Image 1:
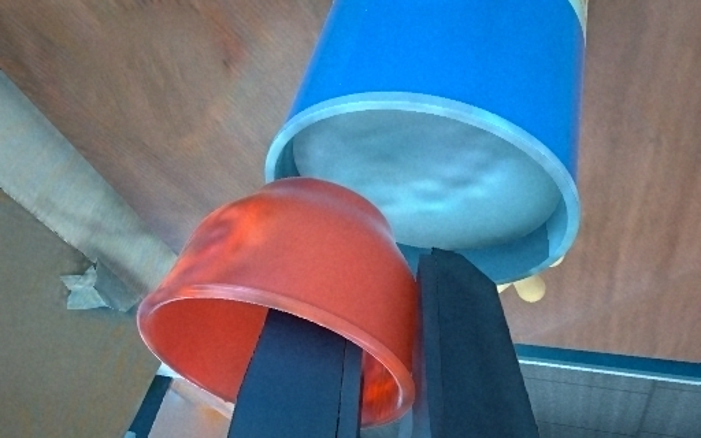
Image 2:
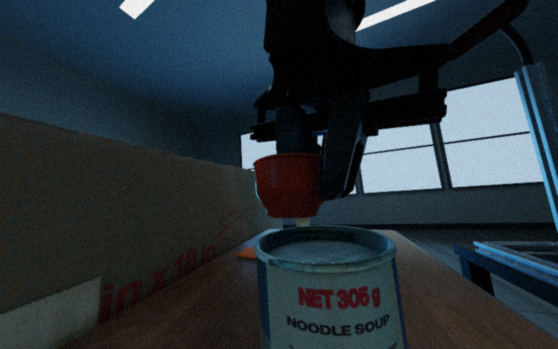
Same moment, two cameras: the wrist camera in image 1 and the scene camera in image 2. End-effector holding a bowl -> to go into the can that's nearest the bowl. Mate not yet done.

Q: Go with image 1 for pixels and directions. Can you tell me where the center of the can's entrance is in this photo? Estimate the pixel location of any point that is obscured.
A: [413, 213]

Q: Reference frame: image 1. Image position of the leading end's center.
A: [323, 222]

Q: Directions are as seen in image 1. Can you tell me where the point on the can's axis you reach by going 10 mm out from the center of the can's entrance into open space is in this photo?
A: [404, 254]

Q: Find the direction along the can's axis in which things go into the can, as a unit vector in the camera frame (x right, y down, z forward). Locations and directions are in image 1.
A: [0.24, -0.82, 0.52]

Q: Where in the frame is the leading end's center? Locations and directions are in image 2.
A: [292, 217]

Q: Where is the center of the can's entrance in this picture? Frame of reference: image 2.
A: [318, 237]

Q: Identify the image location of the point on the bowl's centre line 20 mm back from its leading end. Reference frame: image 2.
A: [291, 183]

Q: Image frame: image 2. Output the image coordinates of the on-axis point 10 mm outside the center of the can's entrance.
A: [316, 217]

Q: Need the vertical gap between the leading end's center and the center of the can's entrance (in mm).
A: 9.1

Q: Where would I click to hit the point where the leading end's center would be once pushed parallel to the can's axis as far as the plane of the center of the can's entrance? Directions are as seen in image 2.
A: [293, 233]

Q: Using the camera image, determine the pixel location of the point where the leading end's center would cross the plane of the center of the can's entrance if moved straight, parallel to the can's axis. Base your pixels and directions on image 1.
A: [335, 185]

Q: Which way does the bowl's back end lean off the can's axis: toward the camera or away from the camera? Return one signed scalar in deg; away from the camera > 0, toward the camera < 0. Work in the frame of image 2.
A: 5.0

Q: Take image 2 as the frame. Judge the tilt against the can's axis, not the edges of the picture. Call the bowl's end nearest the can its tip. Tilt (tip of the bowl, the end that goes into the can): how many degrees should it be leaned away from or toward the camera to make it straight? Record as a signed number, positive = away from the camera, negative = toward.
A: 5.0°

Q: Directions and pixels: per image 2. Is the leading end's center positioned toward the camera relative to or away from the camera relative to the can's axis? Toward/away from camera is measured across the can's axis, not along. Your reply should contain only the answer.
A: Away

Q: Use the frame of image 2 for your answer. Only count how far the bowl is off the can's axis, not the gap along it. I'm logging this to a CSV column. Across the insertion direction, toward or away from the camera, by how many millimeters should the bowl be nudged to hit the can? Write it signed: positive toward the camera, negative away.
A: 11.4

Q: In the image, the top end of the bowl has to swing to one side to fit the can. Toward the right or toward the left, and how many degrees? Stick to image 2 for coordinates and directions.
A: Toward the left, 2.6°

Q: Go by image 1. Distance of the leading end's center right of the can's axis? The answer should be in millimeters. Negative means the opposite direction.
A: -17.0

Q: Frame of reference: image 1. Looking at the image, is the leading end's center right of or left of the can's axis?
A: Left
